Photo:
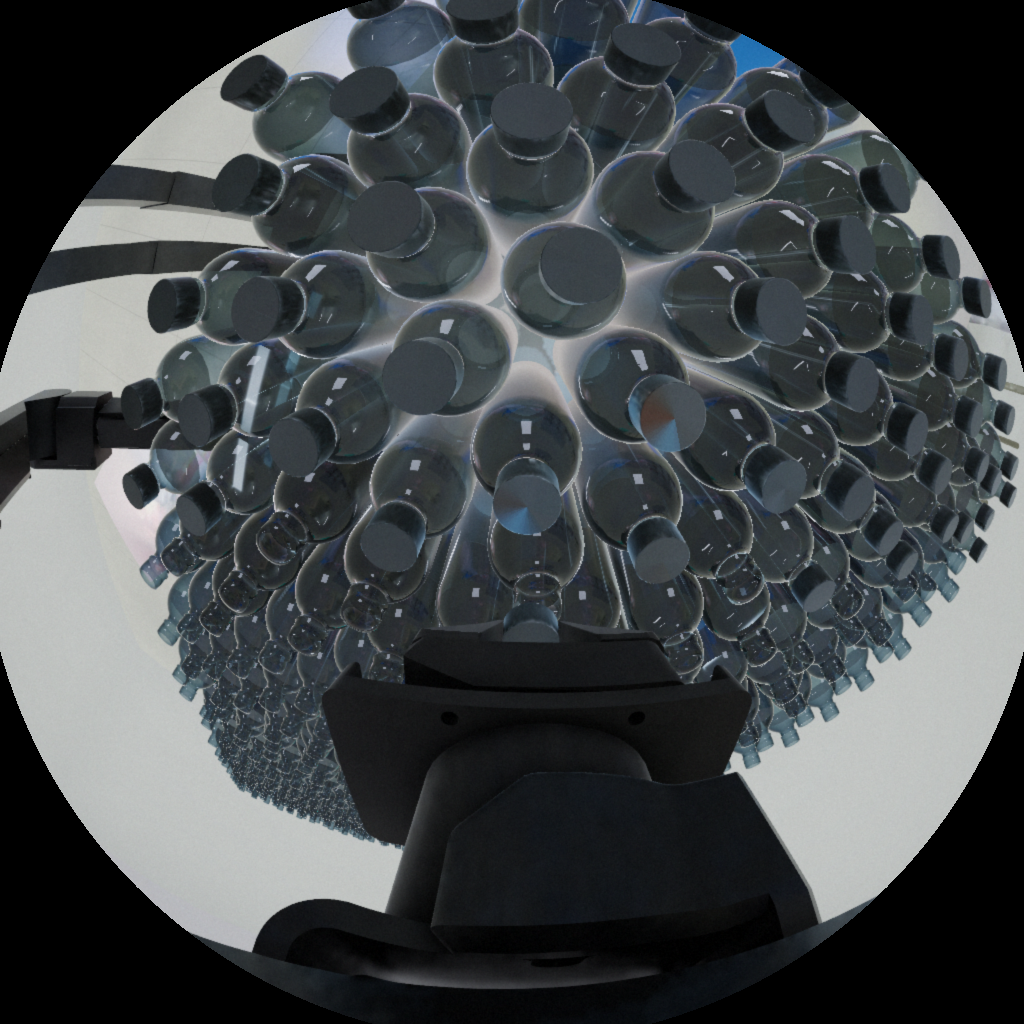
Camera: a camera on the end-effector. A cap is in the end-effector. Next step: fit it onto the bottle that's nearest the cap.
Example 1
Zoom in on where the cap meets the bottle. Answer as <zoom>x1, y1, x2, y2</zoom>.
<zoom>480, 570, 600, 690</zoom>
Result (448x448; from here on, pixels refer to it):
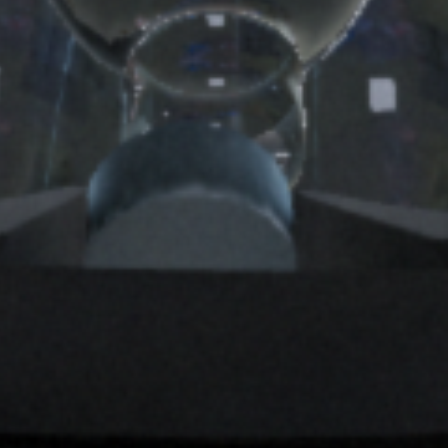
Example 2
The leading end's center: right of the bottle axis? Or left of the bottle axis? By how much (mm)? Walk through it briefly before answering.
Leading end at (188, 208), bottle at (216, 162)
Gap along the axis ≈ 4.9 mm
Pushed straight on, it lands at (188, 182)
Its miss has a component of 28.5 px left
Scale that way ≈ 7.22 px/mm
Offset = 28.5 / 7.22 = 3.9 mm
=> left, 3.9 mm
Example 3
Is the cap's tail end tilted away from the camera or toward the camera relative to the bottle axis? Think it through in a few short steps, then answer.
If it were straight, the cap would be seen about 48° from end-on
It's seen about 35° from end-on
Its tail end leans 48 - 35 = 13° toward the camera, so its leading end points away from the camera
=> toward
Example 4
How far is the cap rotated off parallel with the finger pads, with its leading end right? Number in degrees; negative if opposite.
0
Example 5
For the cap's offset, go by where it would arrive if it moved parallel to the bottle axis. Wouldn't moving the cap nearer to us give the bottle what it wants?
Yes
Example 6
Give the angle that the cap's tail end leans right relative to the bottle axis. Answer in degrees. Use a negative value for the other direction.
+1
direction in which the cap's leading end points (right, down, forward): [0.03, -0.29, 0.96]
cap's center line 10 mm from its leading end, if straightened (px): (188, 264)
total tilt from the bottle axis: 14 degrees
